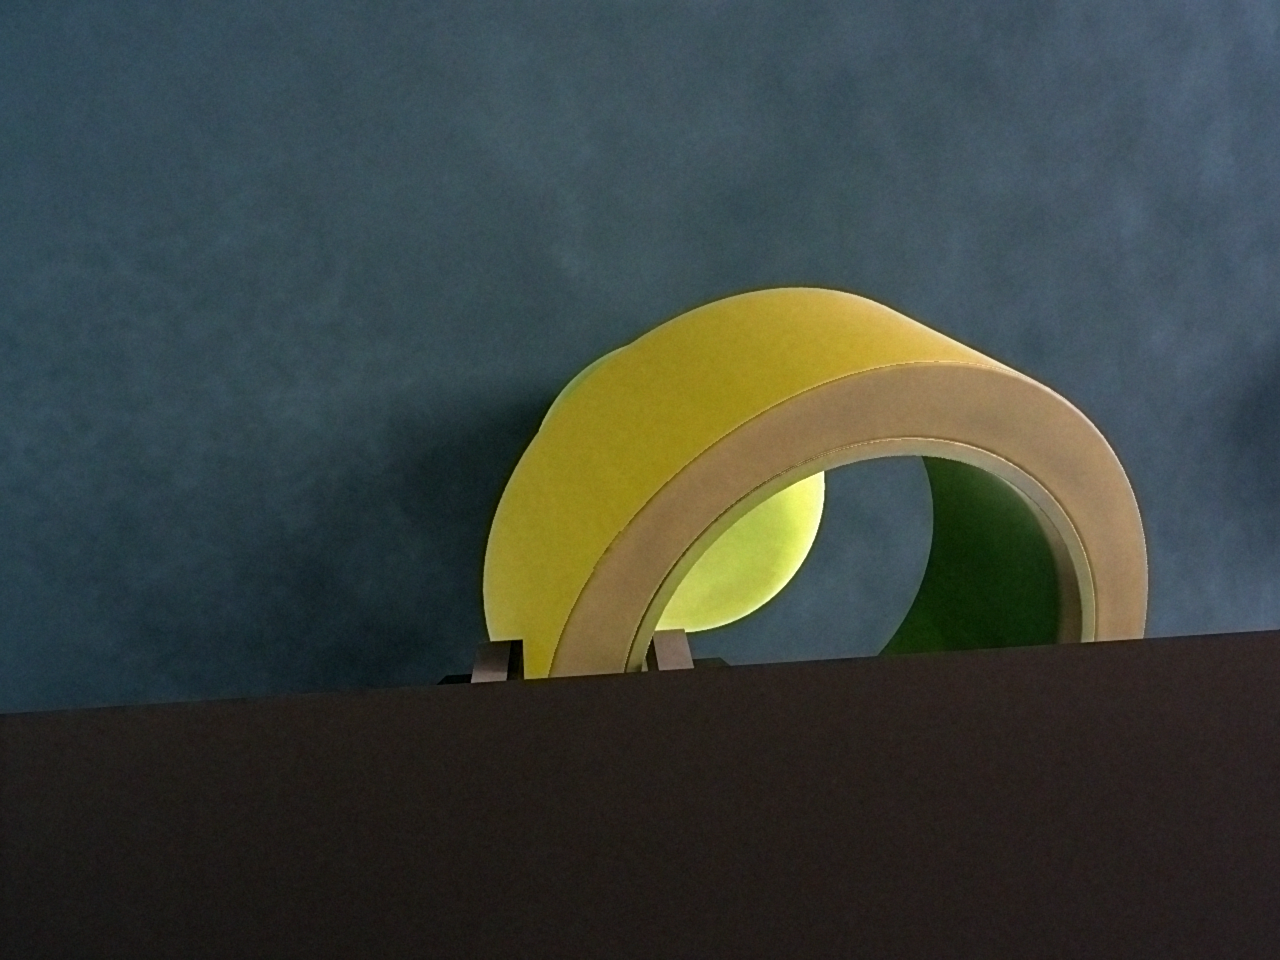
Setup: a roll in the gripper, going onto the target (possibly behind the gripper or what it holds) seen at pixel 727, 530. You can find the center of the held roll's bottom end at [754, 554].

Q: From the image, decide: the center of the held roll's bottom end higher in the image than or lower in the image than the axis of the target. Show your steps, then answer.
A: Leading end at [754, 554], target at [727, 530]
Gap along the axis ≈ 10.9 mm
Pushed straight on, it lands at [733, 536]
Its miss has a component of 6.9 px toward the bottom of the picture
Scale that way ≈ 4.77 px/mm
Offset = 6.9 / 4.77 = 1.4 mm
=> Lower
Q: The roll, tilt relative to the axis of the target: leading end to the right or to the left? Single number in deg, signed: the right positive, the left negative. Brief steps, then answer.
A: Leading end at [754, 554]
30 mm back along its center line: [818, 625]
If it were straight, that would be at [821, 613]
The difference has a component of 2.0 px to the left
At about 5.46 px/mm, that's 2.0 / 5.46 = 0.4 mm
Its back end leans asin(0.4 / 30) = 1° that way, so its leading end points to the right
=> 1
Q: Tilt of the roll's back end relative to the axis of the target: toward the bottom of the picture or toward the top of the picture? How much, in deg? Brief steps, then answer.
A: Leading end at [754, 554]
30 mm back along its center line: [818, 625]
If it were straight, that would be at [821, 613]
The difference has a component of 12.8 px toward the bottom of the picture
At about 5.48 px/mm, that's 12.8 / 5.48 = 2.3 mm
Its back end leans asin(2.3 / 30) = 4° that way, so its leading end points toward the top of the picture
=> Down, 4 degrees
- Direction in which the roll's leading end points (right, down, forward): [-0.28, -0.35, 0.89]
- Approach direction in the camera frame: [-0.29, -0.28, 0.92]
